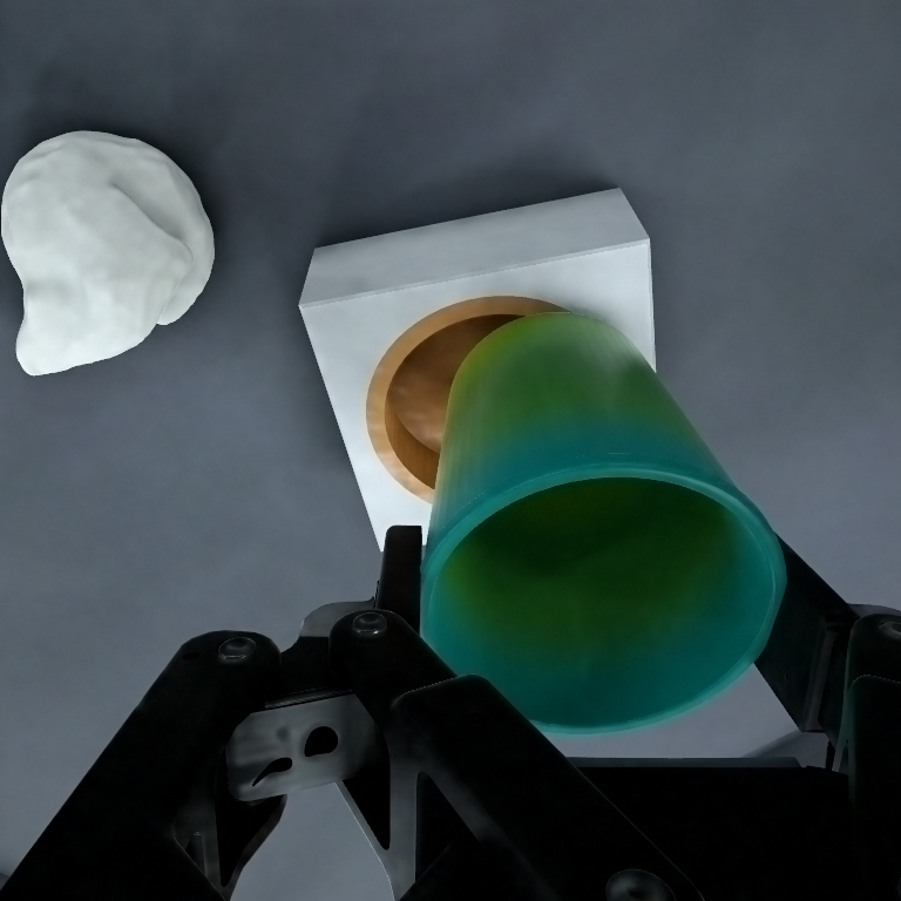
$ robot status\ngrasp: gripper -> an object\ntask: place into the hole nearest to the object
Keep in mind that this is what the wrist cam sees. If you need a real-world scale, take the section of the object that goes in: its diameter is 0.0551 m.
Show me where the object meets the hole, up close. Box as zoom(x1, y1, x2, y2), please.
zoom(290, 210, 830, 750)
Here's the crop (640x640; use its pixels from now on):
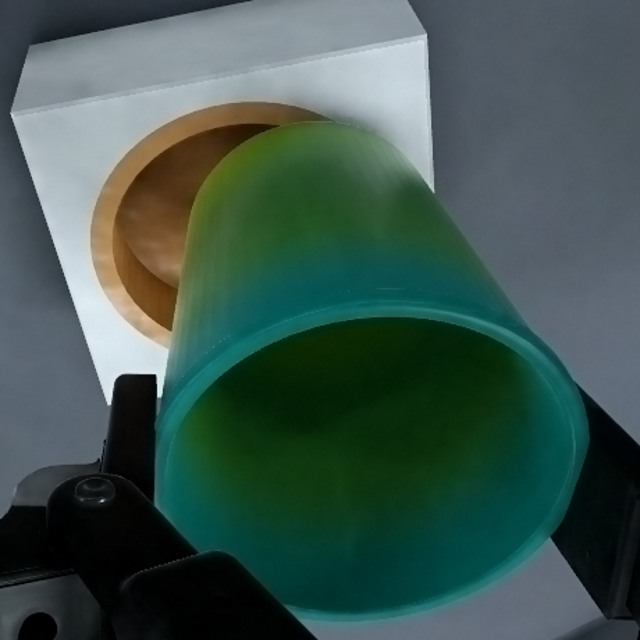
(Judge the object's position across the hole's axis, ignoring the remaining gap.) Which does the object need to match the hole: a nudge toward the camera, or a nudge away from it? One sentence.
It needs a nudge away from the camera.
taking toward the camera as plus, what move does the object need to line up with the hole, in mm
-3.4 mm
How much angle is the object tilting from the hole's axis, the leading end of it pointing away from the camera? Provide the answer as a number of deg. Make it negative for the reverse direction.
+3
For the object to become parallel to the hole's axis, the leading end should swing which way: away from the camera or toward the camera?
Toward
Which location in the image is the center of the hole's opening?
(246, 245)
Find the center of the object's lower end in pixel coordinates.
(307, 228)
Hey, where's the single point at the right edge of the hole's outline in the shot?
(380, 221)
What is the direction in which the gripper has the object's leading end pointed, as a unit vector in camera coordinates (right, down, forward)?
[-0.01, -0.55, 0.83]
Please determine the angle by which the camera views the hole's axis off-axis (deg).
34 deg
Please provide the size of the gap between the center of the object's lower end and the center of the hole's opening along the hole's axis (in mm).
2.7 mm
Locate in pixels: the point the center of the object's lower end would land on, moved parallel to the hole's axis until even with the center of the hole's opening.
(306, 221)
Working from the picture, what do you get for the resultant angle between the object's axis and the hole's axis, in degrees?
3 deg
